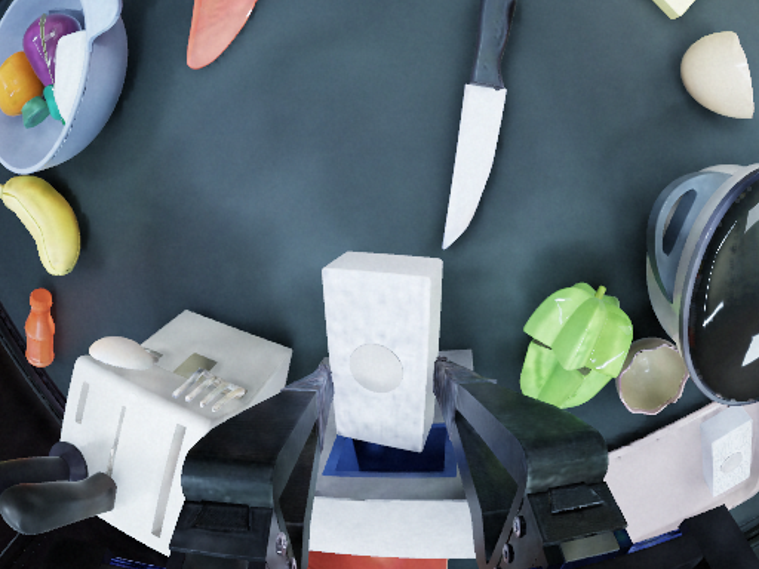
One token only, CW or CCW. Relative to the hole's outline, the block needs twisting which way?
CCW
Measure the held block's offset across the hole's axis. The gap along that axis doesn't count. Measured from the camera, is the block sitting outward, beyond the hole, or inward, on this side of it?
Outward
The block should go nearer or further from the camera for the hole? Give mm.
Nearer, 11 mm.
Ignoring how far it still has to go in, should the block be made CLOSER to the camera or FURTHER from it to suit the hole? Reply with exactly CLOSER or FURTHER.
CLOSER
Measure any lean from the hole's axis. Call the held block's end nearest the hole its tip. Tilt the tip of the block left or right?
Right
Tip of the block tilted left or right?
Left
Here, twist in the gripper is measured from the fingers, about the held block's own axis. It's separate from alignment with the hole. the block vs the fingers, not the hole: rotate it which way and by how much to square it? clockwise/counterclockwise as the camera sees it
counterclockwise, 20°
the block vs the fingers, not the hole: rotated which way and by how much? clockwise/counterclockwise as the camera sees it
clockwise, 20°
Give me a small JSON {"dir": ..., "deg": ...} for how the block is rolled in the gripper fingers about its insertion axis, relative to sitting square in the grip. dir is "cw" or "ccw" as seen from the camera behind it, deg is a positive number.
{"dir": "cw", "deg": 20}
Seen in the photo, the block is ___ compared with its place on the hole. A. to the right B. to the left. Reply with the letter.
B
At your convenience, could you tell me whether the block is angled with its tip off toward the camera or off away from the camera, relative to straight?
Away
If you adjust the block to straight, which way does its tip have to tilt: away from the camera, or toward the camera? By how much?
Toward the camera, 3 degrees
